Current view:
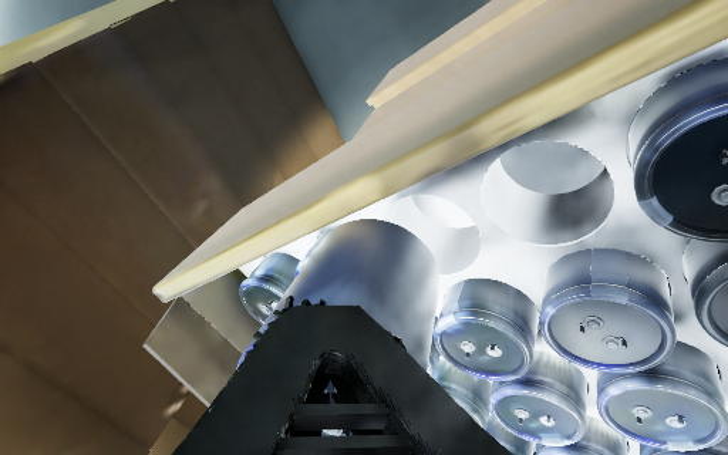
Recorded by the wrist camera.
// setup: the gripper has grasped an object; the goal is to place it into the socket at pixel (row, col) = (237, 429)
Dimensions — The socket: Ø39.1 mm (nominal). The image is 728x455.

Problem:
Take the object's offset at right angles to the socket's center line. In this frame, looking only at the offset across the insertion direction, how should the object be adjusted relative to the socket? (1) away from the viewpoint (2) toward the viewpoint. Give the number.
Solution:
1

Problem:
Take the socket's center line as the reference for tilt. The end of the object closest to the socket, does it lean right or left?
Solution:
It leans left.

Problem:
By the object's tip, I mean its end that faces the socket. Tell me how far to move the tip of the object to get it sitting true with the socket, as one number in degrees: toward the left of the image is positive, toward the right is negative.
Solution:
-5.2°

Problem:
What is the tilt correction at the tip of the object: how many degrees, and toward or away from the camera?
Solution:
14.3° toward the camera
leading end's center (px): (375, 274)
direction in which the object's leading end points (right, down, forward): [0.24, -0.44, 0.86]
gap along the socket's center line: 42 mm
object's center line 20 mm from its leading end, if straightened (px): (347, 324)
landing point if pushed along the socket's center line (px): (418, 198)
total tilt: 15.2°
